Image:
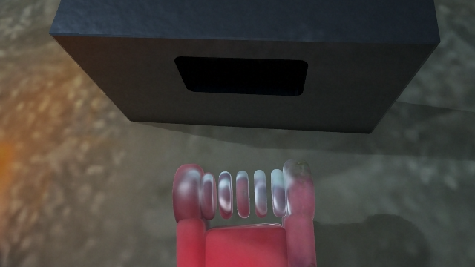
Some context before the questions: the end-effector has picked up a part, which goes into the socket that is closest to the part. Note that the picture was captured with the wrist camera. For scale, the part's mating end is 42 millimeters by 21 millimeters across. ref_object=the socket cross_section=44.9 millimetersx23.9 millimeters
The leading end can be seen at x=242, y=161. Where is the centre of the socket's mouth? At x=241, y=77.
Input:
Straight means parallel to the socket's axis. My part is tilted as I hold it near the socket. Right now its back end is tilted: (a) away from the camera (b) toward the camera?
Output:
a

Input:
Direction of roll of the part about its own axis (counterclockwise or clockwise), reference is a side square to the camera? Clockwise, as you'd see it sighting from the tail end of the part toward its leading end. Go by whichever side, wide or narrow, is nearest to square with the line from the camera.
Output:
counterclockwise

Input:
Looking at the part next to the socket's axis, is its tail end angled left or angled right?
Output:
right

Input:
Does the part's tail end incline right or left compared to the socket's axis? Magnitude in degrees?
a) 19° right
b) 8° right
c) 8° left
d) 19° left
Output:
b
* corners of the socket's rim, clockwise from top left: x=172, y=56, x=309, y=60, x=302, y=96, x=187, y=91
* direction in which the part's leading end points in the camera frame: [-0.04, -0.98, 0.18]
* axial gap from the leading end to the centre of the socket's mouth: 31.0 mm
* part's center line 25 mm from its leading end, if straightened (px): x=234, y=242
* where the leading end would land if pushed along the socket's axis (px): x=249, y=78
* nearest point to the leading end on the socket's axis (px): x=233, y=160
